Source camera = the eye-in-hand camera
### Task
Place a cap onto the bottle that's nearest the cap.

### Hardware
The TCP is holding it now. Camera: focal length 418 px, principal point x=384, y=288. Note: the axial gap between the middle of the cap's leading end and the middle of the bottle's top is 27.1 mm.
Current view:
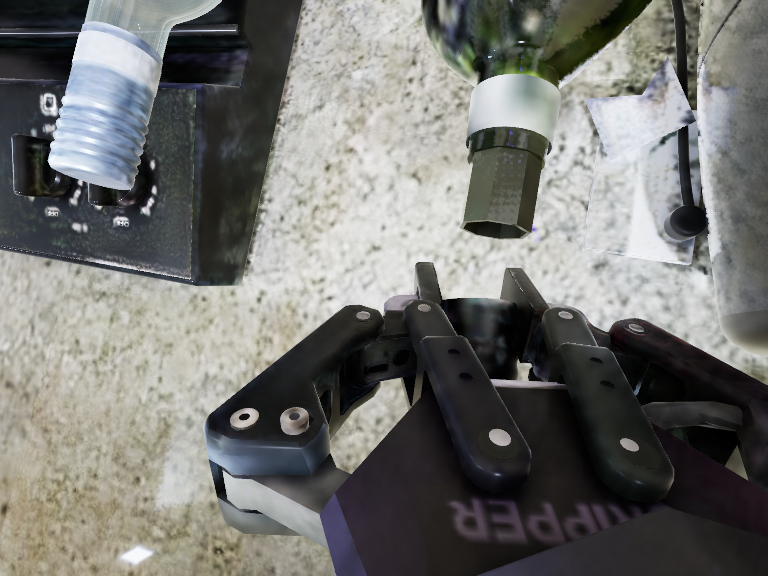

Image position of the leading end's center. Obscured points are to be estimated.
x=473, y=305

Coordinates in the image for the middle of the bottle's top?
x=494, y=230

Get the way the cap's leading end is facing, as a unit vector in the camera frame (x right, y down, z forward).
[0.04, -0.98, 0.20]

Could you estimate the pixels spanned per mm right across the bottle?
2.9

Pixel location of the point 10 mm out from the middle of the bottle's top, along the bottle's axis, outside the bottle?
x=489, y=257

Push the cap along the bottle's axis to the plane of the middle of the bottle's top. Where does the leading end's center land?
x=485, y=235

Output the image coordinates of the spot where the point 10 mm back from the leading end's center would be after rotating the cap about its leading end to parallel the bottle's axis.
x=469, y=331

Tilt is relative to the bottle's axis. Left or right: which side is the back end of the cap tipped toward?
Right

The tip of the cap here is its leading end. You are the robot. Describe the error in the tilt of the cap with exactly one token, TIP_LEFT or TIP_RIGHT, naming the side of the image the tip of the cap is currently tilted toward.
TIP_LEFT

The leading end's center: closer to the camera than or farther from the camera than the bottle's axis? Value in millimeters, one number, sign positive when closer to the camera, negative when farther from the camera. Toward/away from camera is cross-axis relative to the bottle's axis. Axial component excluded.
-8.2

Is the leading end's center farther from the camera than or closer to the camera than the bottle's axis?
Farther

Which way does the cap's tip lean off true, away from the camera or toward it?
Away

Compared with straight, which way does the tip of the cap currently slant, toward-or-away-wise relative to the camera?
Away from the camera
